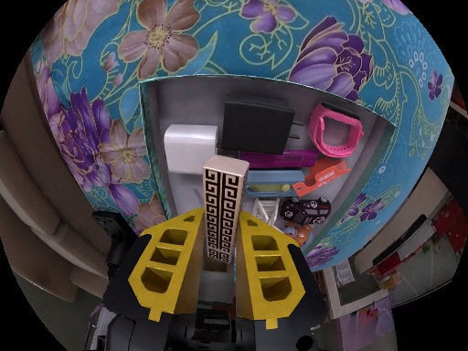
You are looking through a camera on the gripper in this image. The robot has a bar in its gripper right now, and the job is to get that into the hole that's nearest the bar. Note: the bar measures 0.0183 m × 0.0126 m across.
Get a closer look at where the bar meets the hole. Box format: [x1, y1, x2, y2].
[180, 190, 300, 310]
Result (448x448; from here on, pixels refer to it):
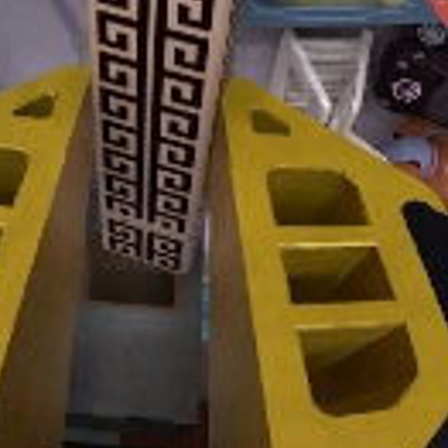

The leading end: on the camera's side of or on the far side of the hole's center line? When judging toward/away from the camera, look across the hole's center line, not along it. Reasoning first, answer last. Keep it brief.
Leading end at (153, 239), hole at (130, 271)
Gap along the axis ≈ 11.4 mm
Pushed straight in, it lands at (152, 258)
Its miss has a component of 13.8 px away from the camera
Scale that way ≈ 4.12 px/mm
Offset = 13.8 / 4.12 = 3.3 mm
So: Far side

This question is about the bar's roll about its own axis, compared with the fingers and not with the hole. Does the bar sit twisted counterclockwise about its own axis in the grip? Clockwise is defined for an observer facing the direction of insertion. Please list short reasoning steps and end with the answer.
Across its leading end, its midline runs from (112, 226) to (194, 252)
Square in the fingers, that would run from (109, 236) to (196, 242)
So it's rolled about 16° clockwise
So: No

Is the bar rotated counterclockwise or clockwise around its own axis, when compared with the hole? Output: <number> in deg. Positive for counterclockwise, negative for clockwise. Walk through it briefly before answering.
Across its leading end, its midline runs from (112, 226) to (194, 252)
Matched to the hole, that would run from (109, 235) to (196, 242)
So it's rolled about 15° clockwise
So: -15

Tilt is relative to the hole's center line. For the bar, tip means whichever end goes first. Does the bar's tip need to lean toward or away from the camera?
It needs to lean away from the camera.

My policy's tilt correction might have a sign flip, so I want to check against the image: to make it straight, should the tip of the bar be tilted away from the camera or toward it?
The tip should be tilted away from the camera.

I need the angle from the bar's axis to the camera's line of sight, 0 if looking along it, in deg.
28°

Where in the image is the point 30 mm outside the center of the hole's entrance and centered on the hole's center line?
(128, 216)

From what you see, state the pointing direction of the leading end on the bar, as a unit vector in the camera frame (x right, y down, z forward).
[-0.08, 0.82, 0.57]
